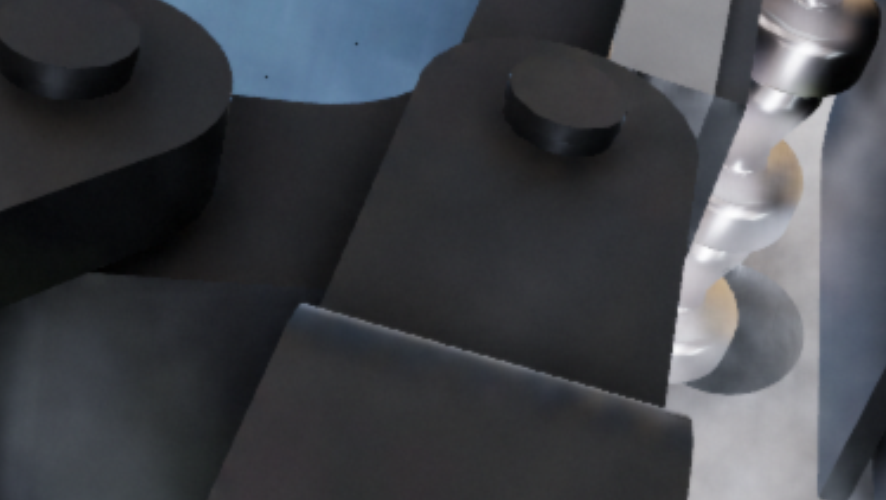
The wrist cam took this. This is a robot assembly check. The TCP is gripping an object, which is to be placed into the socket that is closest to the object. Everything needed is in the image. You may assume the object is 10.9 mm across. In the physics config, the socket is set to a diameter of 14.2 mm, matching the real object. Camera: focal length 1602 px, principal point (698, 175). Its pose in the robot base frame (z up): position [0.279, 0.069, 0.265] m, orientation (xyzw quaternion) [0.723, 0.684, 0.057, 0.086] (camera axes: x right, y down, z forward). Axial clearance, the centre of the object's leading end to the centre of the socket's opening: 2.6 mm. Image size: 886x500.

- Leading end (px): (659, 333)
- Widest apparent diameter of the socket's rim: 168 px
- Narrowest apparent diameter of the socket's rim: 131 px
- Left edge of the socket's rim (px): (639, 306)
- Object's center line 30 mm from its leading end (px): (779, 62)
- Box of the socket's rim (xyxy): [637, 260, 804, 394]
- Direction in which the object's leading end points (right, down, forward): [-0.29, 0.69, 0.66]
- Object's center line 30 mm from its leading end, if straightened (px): (713, 66)
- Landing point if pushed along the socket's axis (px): (655, 352)
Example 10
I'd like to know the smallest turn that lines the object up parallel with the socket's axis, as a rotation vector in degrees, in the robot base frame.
[6, 3, 7]
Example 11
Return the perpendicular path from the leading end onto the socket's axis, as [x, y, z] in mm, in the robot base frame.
[-1.0, 5.4, -3.4]
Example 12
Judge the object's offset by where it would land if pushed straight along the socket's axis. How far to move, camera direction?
4.3 mm away from the camera.
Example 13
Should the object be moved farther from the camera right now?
Yes
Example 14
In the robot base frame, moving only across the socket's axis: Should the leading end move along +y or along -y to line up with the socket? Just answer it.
+y
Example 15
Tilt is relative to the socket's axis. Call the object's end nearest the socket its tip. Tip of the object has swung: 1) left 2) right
1
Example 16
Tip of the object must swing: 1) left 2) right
2
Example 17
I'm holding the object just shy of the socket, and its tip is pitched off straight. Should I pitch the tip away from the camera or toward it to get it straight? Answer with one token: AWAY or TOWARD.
AWAY
